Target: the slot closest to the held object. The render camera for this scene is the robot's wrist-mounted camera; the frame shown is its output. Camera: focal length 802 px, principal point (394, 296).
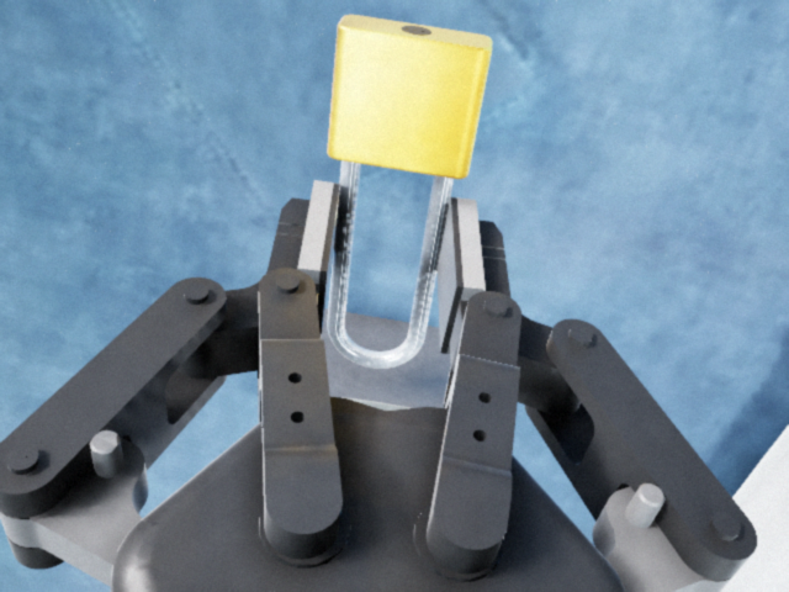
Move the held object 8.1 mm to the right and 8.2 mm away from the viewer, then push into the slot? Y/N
No. That move goes the wrong way. Shift the held object 8.1 mm to the right and 8.2 mm toward the viewer. Then push it straight in.
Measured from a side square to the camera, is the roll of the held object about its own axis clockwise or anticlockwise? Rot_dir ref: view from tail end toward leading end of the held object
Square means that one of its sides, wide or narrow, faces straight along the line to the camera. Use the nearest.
clockwise
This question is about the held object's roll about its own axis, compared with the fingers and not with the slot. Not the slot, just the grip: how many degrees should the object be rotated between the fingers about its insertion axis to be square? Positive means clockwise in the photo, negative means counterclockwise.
-6°
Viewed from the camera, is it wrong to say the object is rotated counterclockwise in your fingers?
Yes
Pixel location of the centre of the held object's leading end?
(371, 366)
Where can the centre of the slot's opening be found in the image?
(390, 414)
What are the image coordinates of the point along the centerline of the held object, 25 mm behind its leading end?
(380, 296)
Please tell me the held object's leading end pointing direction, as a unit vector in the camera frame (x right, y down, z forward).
[-0.12, 0.83, 0.55]
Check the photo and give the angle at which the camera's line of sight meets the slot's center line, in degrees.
48 degrees
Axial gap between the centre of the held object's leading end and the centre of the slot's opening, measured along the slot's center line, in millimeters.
10.3 mm
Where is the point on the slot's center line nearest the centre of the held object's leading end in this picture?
(395, 388)
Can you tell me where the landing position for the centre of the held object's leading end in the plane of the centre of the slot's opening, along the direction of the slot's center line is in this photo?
(367, 392)
